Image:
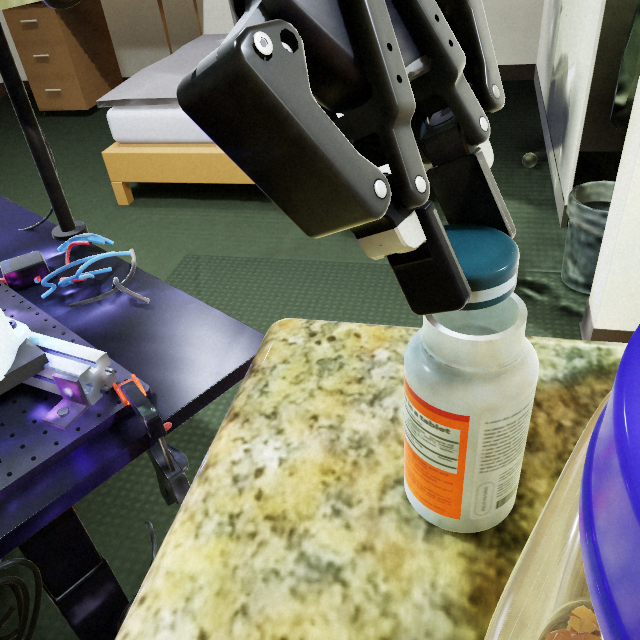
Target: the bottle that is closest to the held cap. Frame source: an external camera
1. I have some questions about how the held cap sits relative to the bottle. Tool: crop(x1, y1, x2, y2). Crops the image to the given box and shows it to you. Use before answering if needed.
crop(390, 210, 590, 410)
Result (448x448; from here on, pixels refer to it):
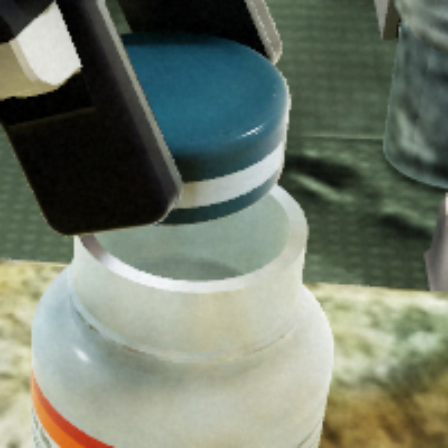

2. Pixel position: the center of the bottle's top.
[188, 220]

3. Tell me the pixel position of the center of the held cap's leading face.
[159, 157]

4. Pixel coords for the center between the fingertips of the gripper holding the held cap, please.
[179, 152]

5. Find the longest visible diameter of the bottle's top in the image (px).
233 px

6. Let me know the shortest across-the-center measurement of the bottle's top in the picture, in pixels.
133 px

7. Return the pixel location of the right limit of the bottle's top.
[309, 228]

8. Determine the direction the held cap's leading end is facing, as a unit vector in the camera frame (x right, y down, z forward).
[0.10, 0.80, 0.60]

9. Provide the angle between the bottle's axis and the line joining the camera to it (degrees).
54.0 deg

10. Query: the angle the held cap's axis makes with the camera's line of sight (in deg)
56.6 deg

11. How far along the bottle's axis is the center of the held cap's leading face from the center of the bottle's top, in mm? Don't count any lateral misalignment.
5.1 mm

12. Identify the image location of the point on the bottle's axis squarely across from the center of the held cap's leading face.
[191, 195]

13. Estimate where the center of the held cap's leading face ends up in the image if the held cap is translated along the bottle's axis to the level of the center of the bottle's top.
[157, 183]

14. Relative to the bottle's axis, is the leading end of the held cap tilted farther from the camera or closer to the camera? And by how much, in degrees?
0.0 deg

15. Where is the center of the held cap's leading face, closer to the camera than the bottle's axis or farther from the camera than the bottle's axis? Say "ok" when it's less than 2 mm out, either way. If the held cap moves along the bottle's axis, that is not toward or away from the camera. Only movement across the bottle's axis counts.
farther

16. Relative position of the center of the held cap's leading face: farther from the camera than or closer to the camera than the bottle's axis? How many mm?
farther, 10.2 mm

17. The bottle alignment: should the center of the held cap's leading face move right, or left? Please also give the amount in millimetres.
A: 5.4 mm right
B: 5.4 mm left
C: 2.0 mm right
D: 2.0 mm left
A

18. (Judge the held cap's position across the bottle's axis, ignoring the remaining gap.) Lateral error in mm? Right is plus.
-5.4 mm
